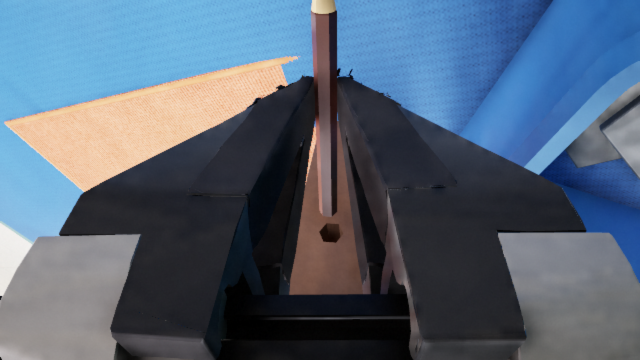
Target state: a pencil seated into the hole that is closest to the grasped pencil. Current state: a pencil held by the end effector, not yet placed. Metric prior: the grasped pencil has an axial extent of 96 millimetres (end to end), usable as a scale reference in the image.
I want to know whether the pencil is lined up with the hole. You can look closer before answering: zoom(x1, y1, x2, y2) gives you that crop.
zoom(270, 160, 400, 290)
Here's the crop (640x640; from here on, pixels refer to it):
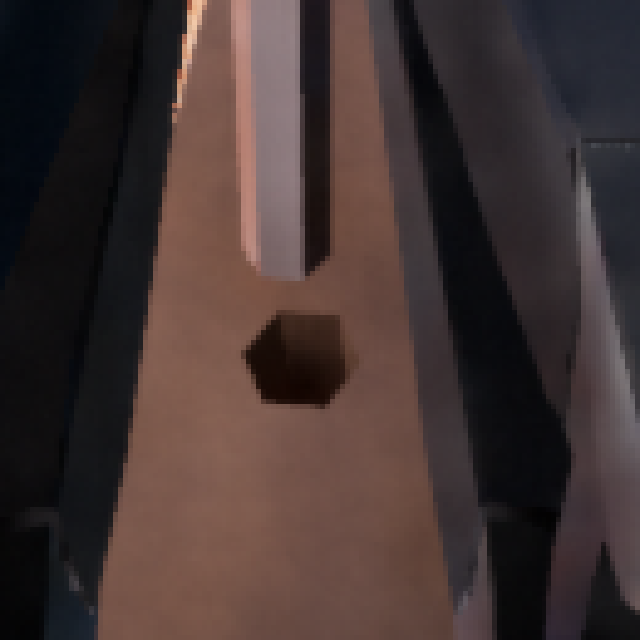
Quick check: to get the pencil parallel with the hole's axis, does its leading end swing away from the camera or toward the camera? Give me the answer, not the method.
Away
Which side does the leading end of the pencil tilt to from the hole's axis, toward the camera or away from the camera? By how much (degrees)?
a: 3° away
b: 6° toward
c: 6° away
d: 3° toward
b
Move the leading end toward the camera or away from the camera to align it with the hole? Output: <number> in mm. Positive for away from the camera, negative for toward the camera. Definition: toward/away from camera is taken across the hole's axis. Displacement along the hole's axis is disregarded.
0
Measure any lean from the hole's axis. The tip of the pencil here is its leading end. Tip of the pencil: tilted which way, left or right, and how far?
5° to the left
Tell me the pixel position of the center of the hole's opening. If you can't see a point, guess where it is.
(301, 358)
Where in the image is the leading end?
(286, 253)
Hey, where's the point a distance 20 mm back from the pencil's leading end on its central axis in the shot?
(284, 62)
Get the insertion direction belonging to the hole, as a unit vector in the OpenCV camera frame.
[0.11, 0.66, 0.75]
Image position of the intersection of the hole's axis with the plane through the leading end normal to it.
(285, 255)
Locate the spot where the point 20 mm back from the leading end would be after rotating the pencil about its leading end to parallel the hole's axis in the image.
(260, 85)
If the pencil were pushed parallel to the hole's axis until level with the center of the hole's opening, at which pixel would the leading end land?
(302, 356)
